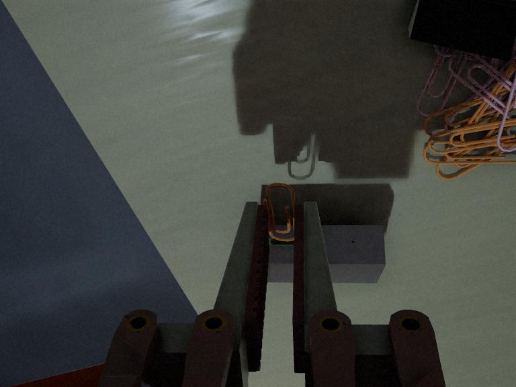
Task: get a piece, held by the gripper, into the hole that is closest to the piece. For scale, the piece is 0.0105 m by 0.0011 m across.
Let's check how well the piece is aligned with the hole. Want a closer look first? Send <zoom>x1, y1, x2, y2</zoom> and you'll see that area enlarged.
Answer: <zoom>240, 180, 340, 280</zoom>
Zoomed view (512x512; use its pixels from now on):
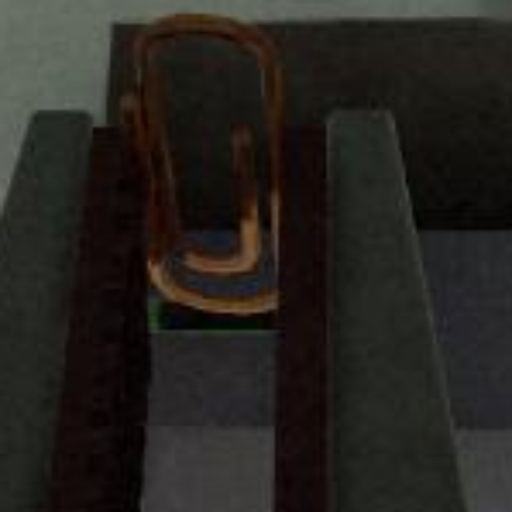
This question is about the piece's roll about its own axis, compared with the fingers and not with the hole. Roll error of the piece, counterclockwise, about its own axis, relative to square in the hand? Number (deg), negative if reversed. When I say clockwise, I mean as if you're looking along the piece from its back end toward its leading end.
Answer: -7
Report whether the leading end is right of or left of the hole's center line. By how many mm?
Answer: 0 mm
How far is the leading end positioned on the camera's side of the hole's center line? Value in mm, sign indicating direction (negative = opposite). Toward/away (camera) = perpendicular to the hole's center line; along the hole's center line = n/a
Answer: 1
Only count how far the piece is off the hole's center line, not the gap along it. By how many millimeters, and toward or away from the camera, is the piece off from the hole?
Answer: 1 mm toward the camera.
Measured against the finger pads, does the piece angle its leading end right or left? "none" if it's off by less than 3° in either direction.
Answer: none
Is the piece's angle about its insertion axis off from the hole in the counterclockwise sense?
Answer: No.
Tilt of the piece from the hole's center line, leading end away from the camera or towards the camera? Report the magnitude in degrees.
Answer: 4° towards
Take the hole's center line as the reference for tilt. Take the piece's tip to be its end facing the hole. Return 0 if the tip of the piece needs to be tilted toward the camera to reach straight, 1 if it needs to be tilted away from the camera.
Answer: 1
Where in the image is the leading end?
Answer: [225, 306]
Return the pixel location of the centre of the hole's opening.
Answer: [232, 315]
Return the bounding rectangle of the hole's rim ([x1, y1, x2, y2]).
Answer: [154, 300, 311, 330]
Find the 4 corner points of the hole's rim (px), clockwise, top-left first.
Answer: [155, 300], [310, 300], [311, 330], [154, 330]
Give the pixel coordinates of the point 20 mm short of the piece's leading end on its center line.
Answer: [212, 199]
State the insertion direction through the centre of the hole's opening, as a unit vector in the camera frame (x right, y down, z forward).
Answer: [0.08, 0.36, 0.93]
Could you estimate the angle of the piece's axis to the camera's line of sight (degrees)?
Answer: 21
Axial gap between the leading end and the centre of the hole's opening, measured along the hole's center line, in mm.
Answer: 5 mm
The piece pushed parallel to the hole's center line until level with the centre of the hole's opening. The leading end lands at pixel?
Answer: [227, 326]
